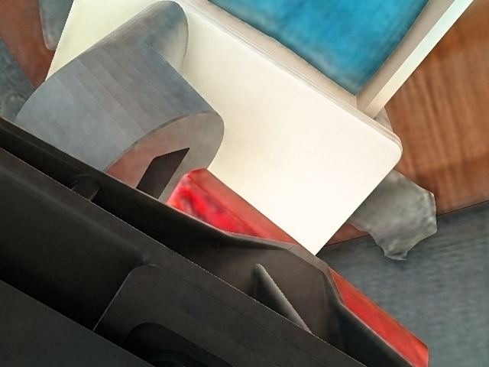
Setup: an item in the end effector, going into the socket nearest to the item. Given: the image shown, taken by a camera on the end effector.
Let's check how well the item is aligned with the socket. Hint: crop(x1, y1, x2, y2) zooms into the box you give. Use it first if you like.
crop(70, 100, 210, 240)
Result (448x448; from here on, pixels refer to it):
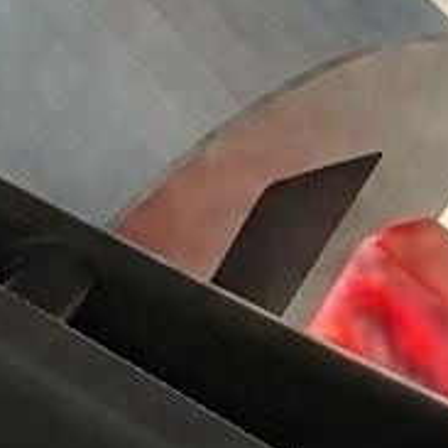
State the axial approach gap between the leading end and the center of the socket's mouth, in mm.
7.8 mm
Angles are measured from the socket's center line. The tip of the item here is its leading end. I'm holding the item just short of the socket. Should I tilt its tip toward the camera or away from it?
Away from the camera.
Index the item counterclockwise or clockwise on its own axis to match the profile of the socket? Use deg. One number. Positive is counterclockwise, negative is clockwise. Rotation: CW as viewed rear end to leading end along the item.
12
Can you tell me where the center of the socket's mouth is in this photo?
(266, 268)
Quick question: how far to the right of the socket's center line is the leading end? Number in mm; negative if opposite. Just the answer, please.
0.4
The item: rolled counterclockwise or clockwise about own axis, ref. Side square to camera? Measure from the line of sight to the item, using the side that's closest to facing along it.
Counterclockwise
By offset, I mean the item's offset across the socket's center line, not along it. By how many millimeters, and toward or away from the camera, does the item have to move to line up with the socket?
2.5 mm toward the camera.
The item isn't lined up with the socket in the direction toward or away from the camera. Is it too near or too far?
Too far
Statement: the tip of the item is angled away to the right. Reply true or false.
false
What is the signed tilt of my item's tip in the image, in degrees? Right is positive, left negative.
-8°
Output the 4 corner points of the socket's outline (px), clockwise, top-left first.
(266, 183), (386, 148), (267, 339), (148, 386)
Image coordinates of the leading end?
(325, 329)
